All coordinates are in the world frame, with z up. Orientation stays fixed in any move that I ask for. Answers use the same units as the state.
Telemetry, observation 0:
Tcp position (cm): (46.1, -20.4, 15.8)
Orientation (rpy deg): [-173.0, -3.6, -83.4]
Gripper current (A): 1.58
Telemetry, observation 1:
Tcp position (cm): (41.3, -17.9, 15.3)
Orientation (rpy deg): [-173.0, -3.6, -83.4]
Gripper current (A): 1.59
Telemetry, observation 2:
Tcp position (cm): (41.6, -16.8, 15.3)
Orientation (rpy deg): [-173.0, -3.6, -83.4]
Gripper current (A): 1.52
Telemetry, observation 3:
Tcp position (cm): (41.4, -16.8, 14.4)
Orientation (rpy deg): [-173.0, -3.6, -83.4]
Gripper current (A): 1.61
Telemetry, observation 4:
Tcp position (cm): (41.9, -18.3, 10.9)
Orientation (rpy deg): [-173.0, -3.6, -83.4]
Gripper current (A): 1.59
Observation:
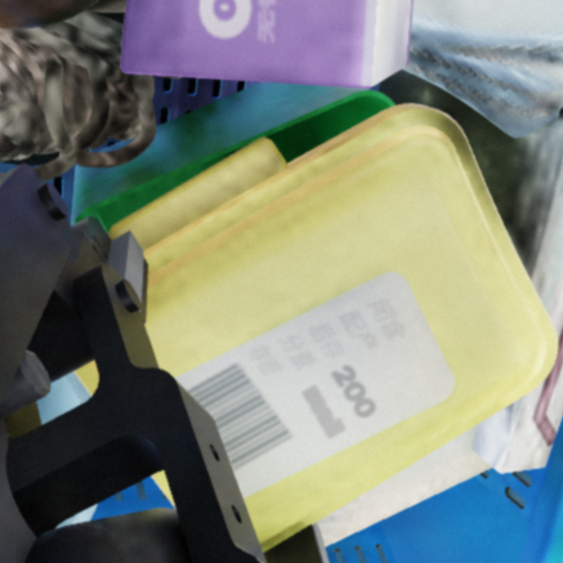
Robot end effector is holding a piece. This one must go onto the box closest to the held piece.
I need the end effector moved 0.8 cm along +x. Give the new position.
(42.7, -18.3, 10.9)
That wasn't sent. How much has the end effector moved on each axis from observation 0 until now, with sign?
(-4.2, 2.1, -4.9)
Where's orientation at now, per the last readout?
[-173.0, -3.6, -83.4]
